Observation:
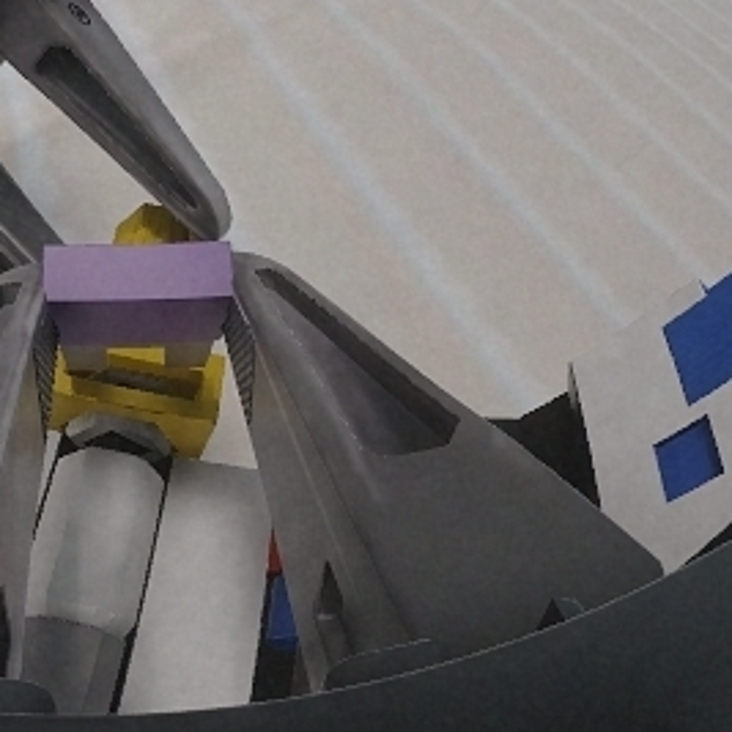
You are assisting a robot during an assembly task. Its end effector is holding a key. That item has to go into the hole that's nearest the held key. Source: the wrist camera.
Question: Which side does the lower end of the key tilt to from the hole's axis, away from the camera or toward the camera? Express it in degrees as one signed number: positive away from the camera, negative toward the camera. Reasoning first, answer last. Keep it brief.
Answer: If it were straight, the key would be seen about 32° from end-on
It's seen about 16° from end-on
Its tail end leans 32 - 16 = 16° toward the camera, so its lower end points away from the camera
Answer: +16

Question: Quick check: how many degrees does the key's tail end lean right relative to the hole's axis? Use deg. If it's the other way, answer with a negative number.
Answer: -3

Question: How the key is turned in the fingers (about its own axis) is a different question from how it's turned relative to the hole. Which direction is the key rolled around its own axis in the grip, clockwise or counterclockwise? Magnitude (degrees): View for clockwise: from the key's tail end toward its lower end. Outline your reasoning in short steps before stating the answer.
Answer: Across its lower end, its midline runs from (72, 365) to (199, 362)
Square in the fingers, that would run from (72, 366) to (199, 360)
So it's rolled about 2° clockwise
Answer: 2° clockwise

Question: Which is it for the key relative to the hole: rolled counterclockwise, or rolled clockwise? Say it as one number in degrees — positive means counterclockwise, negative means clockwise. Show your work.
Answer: Across its lower end, its midline runs from (72, 365) to (199, 362)
Matched to the hole, that would run from (73, 352) to (199, 375)
So it's rolled about 12° counterclockwise
Answer: +12
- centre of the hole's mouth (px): (134, 373)
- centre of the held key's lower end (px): (136, 364)
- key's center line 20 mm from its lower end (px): (136, 329)
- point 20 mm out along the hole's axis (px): (149, 311)
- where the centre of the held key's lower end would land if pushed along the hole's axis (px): (133, 373)
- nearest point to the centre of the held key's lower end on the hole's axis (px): (136, 365)
